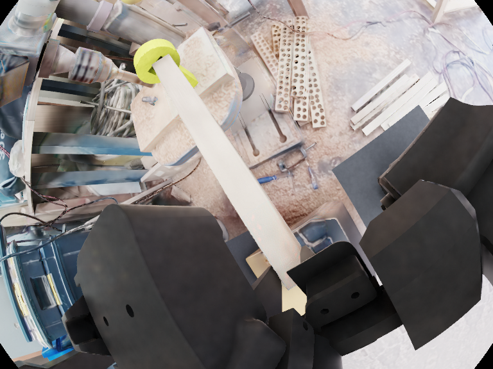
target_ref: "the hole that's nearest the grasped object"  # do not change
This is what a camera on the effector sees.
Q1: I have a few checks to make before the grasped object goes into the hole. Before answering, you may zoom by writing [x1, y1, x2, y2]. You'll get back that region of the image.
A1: [130, 20, 230, 120]
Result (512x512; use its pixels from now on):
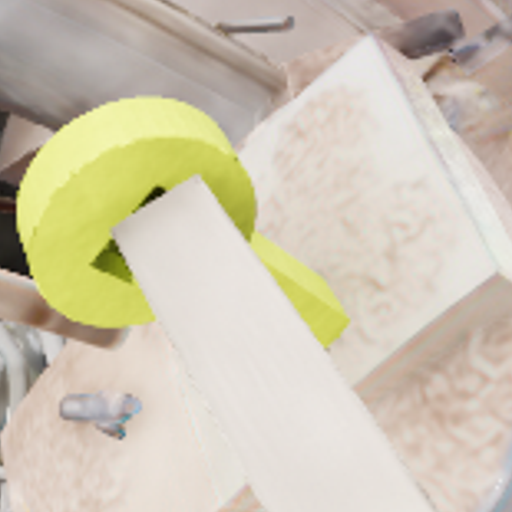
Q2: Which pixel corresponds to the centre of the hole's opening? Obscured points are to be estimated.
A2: (145, 236)
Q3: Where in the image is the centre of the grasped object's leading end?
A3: (164, 218)
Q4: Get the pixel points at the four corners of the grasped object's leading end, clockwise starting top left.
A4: (108, 229), (197, 172), (218, 210), (133, 264)
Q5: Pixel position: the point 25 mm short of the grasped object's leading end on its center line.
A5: (190, 260)
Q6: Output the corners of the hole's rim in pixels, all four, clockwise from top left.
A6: (156, 183), (203, 208), (136, 286), (88, 265)
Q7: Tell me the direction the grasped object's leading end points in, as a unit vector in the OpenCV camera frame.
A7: [-0.53, -0.81, 0.26]
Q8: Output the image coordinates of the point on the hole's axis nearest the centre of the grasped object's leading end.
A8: (149, 245)
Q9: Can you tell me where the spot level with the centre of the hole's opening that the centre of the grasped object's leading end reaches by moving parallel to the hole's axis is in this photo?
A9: (160, 210)
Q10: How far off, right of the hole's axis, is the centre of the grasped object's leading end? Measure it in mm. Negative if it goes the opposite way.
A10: 7
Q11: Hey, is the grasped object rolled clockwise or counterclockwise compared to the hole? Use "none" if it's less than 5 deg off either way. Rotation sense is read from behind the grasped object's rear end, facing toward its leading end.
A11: Clockwise
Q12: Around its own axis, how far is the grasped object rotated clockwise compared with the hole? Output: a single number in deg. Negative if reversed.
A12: 24
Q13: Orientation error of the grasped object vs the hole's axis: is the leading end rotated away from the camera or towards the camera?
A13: Away
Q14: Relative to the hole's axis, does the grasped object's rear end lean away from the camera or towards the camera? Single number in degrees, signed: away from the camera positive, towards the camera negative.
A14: -3
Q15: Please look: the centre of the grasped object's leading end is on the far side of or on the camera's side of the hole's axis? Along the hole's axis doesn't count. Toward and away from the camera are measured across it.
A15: Camera's side
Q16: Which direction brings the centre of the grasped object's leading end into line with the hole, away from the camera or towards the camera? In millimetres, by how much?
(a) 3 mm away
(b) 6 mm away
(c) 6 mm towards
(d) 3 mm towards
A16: b
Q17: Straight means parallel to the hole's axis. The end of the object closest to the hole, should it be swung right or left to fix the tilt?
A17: It should be swung right.
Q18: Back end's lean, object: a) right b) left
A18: a
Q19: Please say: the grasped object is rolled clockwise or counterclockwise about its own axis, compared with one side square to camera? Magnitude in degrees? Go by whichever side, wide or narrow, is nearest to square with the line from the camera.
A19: 0 deg
